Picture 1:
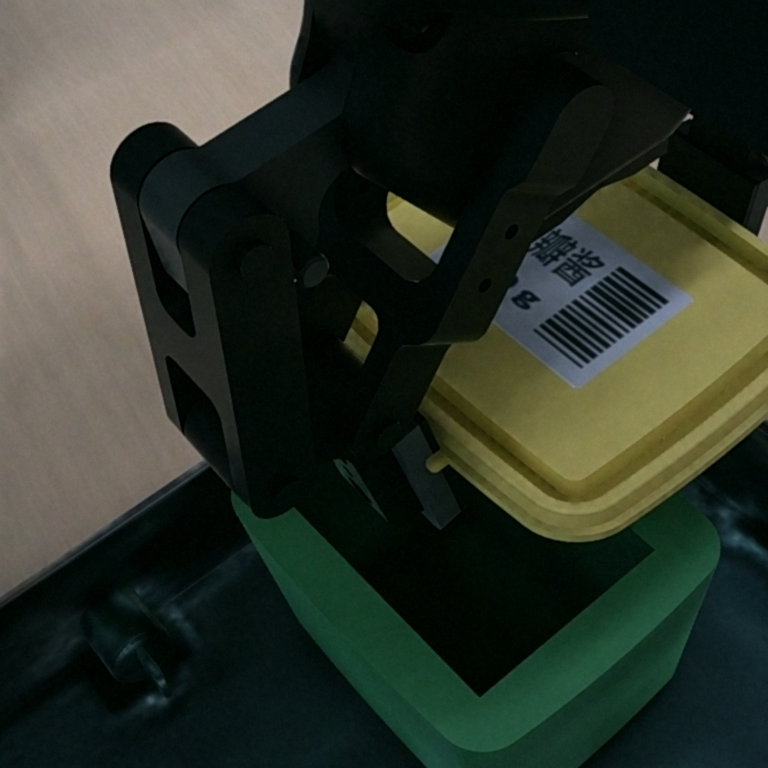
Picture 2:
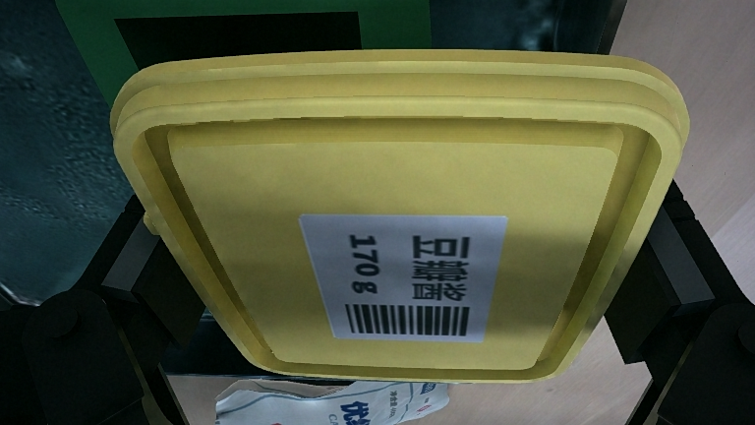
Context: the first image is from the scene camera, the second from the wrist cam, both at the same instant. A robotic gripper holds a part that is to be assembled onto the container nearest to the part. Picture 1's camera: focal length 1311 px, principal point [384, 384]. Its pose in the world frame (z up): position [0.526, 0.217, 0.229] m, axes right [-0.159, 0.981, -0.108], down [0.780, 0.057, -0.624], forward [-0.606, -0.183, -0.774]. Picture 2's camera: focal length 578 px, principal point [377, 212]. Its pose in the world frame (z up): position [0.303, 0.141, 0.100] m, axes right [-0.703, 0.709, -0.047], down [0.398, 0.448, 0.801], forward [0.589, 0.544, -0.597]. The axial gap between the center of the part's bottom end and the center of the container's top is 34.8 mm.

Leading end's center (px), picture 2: [390, 255]
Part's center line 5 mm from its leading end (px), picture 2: [388, 280]
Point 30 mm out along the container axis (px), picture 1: [456, 424]
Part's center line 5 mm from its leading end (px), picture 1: [542, 294]
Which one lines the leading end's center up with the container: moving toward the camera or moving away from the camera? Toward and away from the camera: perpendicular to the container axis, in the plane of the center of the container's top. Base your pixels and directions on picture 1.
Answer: Toward
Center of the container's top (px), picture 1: [466, 515]
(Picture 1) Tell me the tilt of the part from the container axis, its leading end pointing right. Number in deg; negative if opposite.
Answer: 0
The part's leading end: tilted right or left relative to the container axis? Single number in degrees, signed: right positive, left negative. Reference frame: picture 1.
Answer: 0
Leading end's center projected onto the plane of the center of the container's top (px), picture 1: [544, 424]
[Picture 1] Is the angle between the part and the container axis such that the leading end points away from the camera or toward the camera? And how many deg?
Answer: Away, 1°
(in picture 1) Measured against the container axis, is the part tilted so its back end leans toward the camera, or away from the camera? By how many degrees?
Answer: Toward, 1°
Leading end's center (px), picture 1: [542, 312]
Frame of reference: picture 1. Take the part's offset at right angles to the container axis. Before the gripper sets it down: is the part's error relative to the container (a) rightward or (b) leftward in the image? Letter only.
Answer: a
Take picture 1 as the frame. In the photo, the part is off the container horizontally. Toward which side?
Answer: The right side
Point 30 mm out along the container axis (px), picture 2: [252, 249]
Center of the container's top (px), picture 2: [276, 135]
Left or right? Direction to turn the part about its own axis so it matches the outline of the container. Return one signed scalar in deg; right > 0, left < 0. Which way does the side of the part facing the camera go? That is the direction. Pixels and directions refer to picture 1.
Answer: -1
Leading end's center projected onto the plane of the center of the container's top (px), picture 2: [395, 114]
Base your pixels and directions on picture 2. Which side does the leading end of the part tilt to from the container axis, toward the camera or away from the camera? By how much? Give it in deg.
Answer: Toward, 1°
